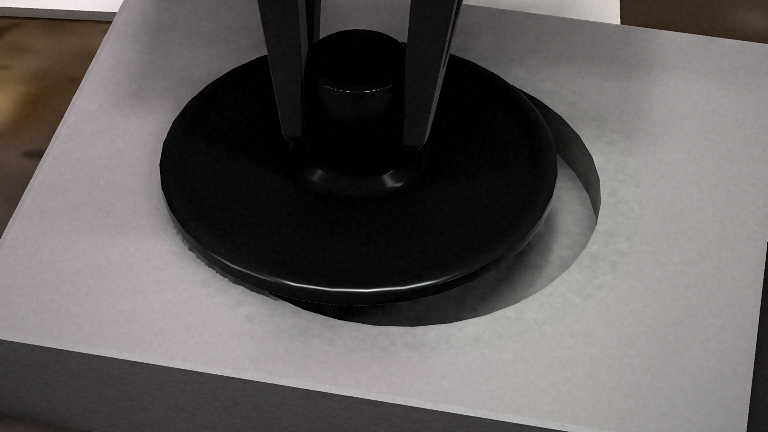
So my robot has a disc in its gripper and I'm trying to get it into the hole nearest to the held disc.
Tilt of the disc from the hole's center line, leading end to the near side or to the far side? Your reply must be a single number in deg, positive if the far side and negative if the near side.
-1
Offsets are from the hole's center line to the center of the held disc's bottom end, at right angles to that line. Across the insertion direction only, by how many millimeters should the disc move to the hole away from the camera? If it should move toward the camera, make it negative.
-3.2 mm
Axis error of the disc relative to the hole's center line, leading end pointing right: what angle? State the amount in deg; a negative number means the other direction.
1
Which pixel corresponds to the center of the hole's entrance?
[400, 184]
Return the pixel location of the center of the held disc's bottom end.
[358, 170]
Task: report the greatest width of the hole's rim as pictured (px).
401 px
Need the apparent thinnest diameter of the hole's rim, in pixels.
264 px
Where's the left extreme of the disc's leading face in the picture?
[160, 169]
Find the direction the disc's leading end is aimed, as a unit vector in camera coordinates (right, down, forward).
[0.00, 0.75, 0.66]
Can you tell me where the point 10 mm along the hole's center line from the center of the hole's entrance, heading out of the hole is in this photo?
[400, 144]
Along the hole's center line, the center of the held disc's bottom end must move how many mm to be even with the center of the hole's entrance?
0.7 mm
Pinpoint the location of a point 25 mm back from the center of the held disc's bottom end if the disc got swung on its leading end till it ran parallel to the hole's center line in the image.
[359, 67]
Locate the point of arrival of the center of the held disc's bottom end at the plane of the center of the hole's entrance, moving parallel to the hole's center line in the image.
[358, 173]
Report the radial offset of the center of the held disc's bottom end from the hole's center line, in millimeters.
8.6 mm
